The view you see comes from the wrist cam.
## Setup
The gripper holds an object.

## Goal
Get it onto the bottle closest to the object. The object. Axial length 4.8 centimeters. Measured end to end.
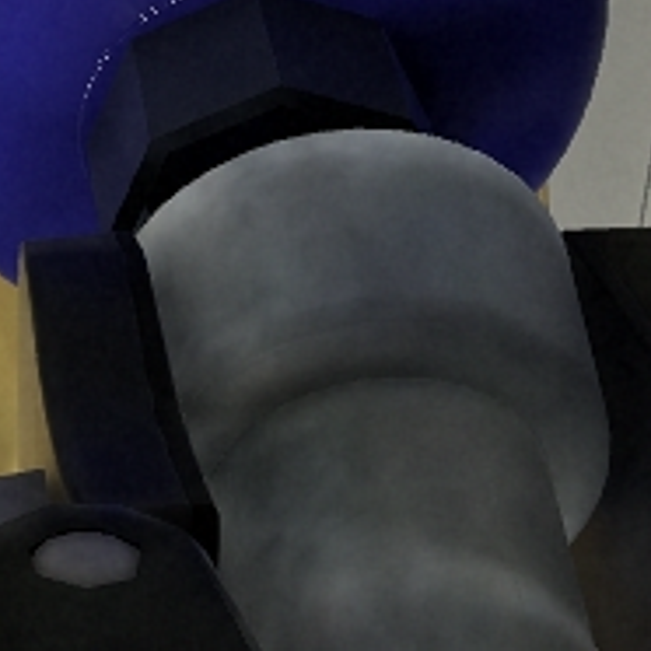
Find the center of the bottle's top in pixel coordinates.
(283,235)
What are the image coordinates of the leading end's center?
(335,301)
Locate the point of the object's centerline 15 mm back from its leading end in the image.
(382,485)
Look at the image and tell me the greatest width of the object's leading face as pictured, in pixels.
463
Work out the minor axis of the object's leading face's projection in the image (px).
328
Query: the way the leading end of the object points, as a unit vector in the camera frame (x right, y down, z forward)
[-0.02, -0.57, 0.82]
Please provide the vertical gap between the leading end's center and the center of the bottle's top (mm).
7
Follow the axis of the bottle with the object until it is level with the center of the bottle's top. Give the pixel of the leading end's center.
(316,229)
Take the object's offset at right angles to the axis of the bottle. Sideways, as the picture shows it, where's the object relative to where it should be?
Too far right
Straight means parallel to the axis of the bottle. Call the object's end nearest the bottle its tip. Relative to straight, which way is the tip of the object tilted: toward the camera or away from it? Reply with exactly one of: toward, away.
toward
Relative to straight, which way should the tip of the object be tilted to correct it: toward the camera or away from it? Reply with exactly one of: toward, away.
away
